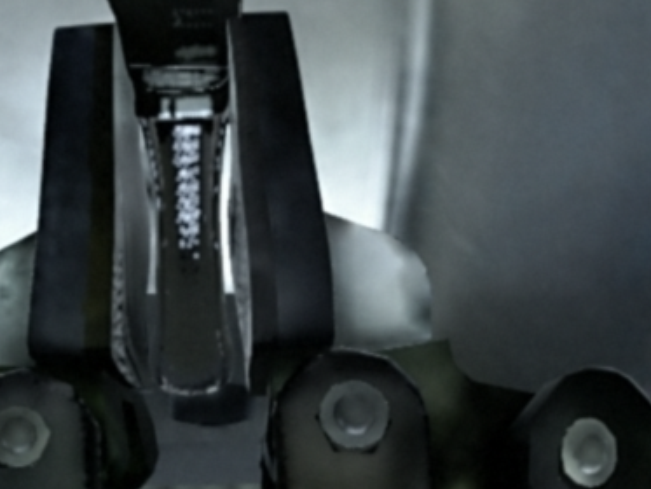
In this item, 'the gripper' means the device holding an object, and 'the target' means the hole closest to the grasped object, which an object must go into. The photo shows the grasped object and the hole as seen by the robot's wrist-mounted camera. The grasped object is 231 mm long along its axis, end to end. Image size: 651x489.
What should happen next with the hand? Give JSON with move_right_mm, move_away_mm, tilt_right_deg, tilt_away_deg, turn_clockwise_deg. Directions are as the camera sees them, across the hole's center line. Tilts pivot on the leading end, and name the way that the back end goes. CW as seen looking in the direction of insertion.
{"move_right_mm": 6.3, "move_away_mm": -3.1, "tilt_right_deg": 1, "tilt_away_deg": 2, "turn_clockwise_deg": 0}
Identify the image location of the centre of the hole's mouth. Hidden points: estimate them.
(213, 403)
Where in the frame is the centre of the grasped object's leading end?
(192, 382)
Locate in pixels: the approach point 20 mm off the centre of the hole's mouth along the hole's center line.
(217, 378)
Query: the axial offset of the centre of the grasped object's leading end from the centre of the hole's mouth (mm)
7 mm
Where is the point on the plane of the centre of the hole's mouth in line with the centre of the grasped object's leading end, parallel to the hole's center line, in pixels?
(191, 391)
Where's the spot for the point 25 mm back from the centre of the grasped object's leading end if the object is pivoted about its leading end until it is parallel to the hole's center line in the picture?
(194, 345)
